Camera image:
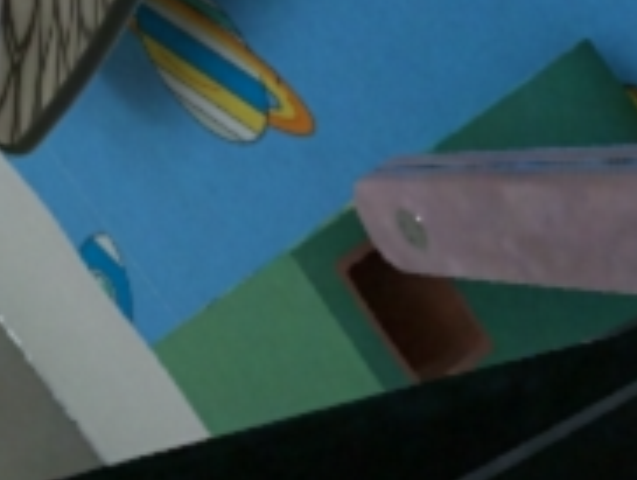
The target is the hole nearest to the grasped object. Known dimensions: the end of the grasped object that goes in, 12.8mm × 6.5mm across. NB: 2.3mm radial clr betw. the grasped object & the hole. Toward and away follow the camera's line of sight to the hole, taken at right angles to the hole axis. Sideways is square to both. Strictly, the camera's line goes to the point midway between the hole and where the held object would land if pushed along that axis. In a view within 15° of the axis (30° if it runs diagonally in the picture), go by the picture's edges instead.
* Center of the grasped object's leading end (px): x=382, y=213
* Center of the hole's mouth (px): x=415, y=306
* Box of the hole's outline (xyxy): [343, 225, 486, 390]
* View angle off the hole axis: 29°
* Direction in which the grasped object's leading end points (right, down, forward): [-0.45, 0.12, 0.89]
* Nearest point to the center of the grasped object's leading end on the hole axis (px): x=447, y=290
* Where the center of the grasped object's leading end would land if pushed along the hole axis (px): x=352, y=232

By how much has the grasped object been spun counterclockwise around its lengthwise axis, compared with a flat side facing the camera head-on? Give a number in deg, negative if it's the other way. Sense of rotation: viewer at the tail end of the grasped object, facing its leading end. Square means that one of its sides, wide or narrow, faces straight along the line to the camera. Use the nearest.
32

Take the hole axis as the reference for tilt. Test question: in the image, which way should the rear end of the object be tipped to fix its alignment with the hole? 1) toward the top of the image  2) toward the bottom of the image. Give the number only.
1

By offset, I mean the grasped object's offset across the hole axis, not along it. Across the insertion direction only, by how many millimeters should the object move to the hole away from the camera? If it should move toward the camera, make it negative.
+2.7 mm

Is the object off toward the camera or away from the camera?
toward the camera

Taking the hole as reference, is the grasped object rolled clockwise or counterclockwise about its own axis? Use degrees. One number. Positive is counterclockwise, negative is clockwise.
0

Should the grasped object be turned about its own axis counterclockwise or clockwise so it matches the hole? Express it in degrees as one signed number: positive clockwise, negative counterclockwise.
0
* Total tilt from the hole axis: 16°
